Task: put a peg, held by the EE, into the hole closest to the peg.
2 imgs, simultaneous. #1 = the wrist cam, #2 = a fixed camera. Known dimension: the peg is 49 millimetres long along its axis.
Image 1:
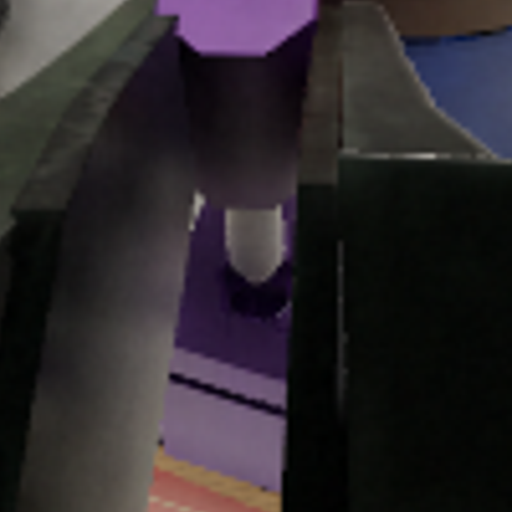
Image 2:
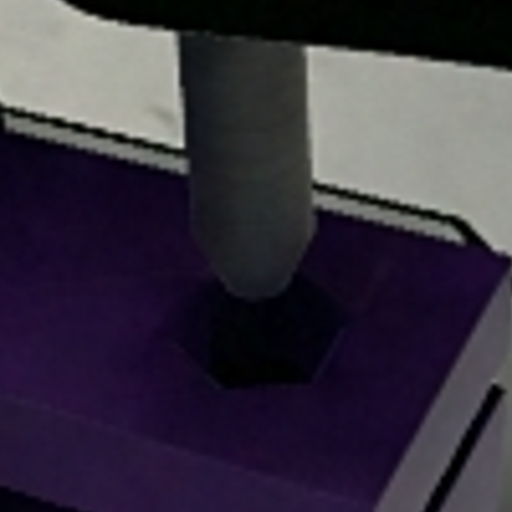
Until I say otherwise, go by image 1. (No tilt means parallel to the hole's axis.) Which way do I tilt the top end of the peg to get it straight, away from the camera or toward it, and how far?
Toward the camera, 2 degrees

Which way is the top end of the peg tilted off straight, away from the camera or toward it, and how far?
Away from the camera, 2 degrees

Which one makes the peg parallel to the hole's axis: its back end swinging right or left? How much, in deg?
Right, 1°
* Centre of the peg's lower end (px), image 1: x=257, y=271
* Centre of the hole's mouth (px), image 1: x=259, y=284
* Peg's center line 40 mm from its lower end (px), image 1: x=241, y=52
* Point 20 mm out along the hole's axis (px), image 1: x=256, y=195
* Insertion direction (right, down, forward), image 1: [-0.03, 0.63, 0.78]
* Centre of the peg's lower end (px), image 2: x=256, y=282
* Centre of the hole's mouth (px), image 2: x=257, y=324
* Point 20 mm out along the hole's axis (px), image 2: x=256, y=34
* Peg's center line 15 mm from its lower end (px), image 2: x=242, y=67
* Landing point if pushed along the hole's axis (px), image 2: x=256, y=326
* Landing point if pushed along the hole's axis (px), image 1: x=258, y=284
